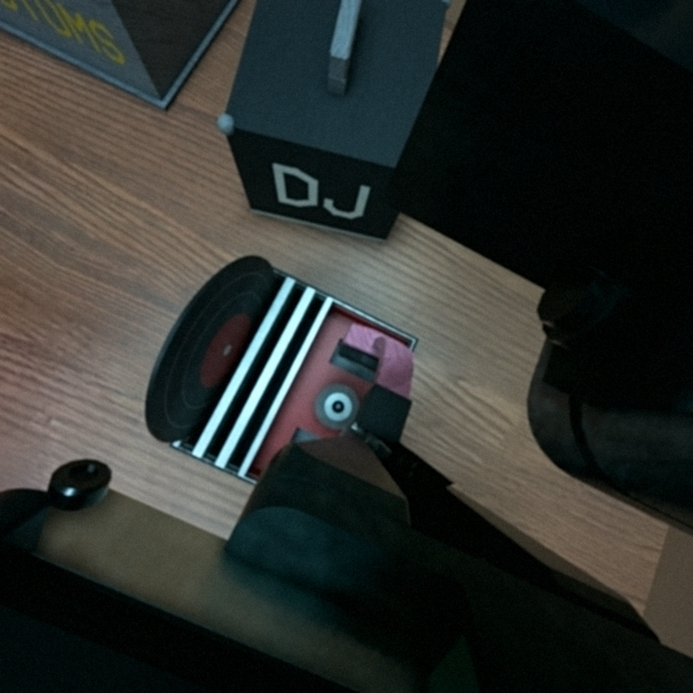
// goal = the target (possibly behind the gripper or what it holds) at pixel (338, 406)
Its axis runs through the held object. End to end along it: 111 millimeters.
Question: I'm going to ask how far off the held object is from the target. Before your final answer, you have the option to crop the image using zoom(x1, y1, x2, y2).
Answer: zoom(250, 280, 490, 520)
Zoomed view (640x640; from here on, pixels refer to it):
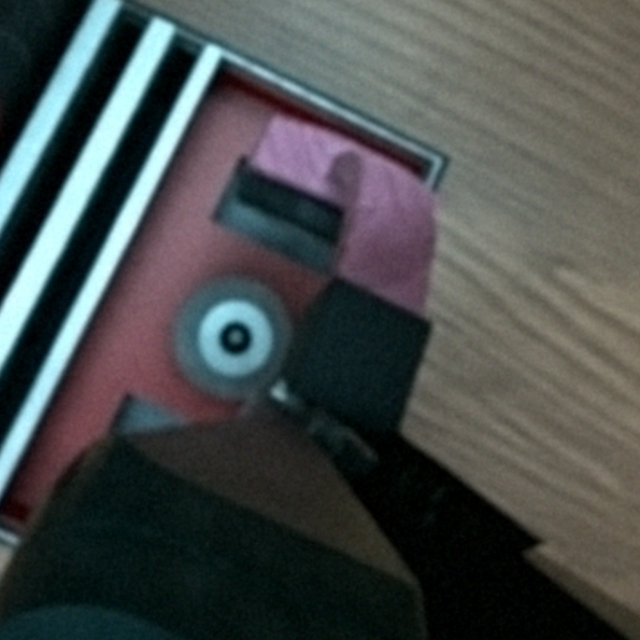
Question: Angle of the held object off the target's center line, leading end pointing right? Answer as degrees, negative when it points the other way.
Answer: 1
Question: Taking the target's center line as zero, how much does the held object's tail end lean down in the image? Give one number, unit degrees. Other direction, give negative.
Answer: 5
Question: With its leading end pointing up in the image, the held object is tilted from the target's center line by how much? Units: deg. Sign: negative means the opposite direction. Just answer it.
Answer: 5
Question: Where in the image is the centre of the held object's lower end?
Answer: (247, 345)
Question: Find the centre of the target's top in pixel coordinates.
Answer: (235, 338)
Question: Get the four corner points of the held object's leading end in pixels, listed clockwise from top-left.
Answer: (300, 145), (369, 180), (193, 551), (119, 517)
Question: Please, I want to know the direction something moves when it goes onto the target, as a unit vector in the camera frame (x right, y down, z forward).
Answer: [-0.11, 0.13, 0.98]
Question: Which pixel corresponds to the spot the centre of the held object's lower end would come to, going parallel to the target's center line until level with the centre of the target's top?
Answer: (235, 337)
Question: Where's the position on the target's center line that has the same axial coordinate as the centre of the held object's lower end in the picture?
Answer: (247, 346)
